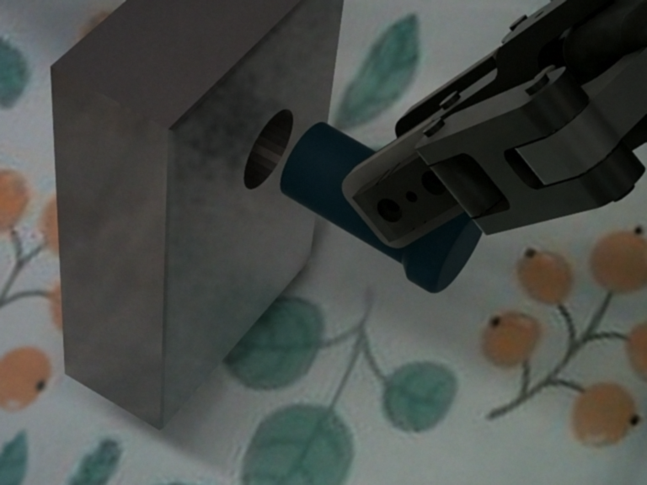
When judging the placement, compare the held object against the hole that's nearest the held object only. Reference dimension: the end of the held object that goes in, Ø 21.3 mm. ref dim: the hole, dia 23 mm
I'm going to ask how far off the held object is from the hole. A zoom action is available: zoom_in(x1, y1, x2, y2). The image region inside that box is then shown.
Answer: zoom_in(190, 0, 510, 320)
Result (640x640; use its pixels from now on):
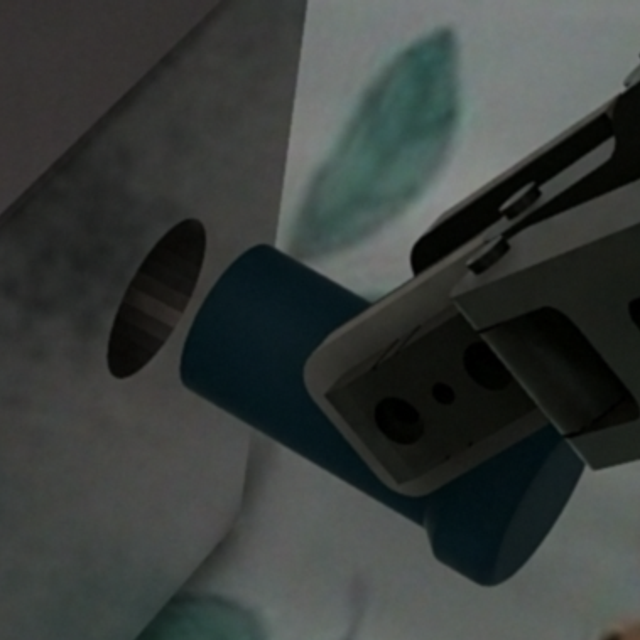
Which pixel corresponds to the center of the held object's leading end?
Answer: (226, 315)
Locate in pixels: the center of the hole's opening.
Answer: (157, 298)
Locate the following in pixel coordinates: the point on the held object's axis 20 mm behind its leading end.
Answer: (355, 390)
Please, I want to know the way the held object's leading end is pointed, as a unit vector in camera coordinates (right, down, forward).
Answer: [-0.82, -0.49, 0.30]
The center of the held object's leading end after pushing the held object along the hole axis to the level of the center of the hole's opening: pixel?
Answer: (168, 285)
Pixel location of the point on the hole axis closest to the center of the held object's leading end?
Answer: (215, 329)
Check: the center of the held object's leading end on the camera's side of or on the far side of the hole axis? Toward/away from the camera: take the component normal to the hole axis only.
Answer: Far side
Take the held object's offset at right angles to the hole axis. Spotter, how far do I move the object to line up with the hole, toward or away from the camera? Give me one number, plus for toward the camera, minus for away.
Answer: +2 mm
